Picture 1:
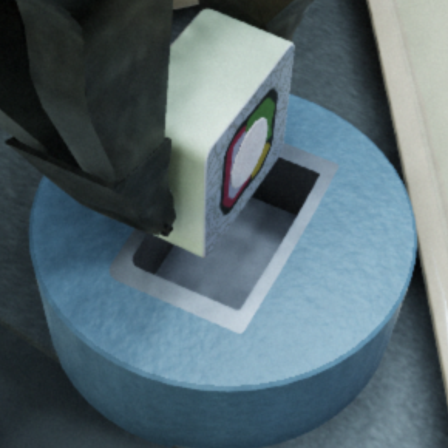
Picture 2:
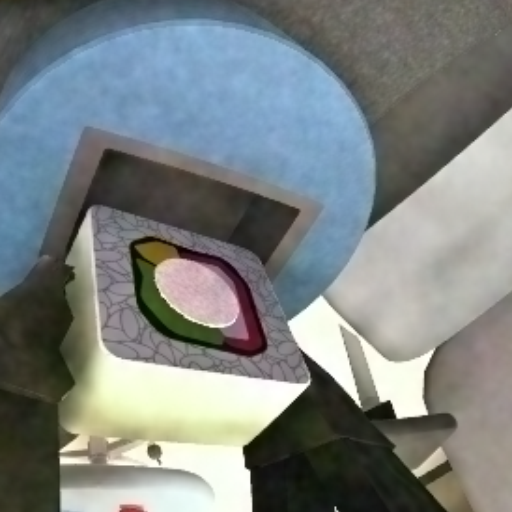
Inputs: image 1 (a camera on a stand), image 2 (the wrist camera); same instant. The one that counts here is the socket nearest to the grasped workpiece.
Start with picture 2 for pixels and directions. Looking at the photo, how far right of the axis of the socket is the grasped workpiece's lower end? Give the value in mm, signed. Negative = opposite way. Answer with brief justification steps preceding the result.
Leading end at (156, 266), socket at (183, 233)
Gap along the axis ≈ 2.3 mm
Pushed straight in, it lands at (154, 259)
Its miss has a component of 34.3 px left
Scale that way ≈ 4.89 px/mm
Offset = 34.3 / 4.89 = 7.0 mm
Answer: -7.0
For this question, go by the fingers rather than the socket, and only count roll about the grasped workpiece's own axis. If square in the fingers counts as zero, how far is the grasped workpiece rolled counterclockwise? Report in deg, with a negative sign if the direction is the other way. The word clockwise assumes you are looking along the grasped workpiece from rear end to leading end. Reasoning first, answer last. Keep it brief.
Across its leading end, its midline runs from (72, 244) to (230, 285)
Square in the fingers, that would run from (74, 238) to (226, 289)
So it's rolled about 5° counterclockwise
Answer: 5
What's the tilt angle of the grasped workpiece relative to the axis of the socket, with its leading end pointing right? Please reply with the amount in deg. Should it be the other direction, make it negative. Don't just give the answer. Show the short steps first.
Leading end at (156, 266)
30 mm back along its center line: (181, 386)
If it were straight, that would be at (181, 387)
The difference has a component of 0.7 px right
At about 6.18 px/mm, that's 0.7 / 6.18 = 0.1 mm
Its rear end leans asin(0.1 / 30) = 0° that way
Answer: 0
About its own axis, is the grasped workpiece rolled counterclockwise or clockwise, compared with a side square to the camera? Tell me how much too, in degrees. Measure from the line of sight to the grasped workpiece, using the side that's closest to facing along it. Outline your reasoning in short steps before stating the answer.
Across its leading end, its midline runs from (72, 244) to (230, 285)
Square to the camera, that would run from (70, 283) to (241, 248)
So it's rolled about 34° clockwise
Answer: clockwise, 34°
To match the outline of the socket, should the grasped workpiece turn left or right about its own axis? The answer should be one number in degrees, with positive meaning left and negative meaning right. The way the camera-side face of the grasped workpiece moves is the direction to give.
2
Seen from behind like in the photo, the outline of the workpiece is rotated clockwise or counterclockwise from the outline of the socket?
clockwise
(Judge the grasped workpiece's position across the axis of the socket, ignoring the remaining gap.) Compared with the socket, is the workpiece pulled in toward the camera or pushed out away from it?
Pushed out
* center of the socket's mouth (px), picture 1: (229, 215)
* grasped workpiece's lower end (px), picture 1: (204, 186)
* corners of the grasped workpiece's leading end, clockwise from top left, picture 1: (202, 119), (281, 153), (206, 263), (119, 222)
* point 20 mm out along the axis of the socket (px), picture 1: (232, 156)
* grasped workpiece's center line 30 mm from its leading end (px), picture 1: (206, 91)
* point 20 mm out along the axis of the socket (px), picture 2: (204, 304)
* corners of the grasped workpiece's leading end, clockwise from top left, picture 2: (91, 201), (255, 249), (207, 317), (55, 282)
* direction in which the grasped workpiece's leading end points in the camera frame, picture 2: [-0.15, -0.59, 0.79]
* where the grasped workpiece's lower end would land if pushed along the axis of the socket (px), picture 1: (204, 193)
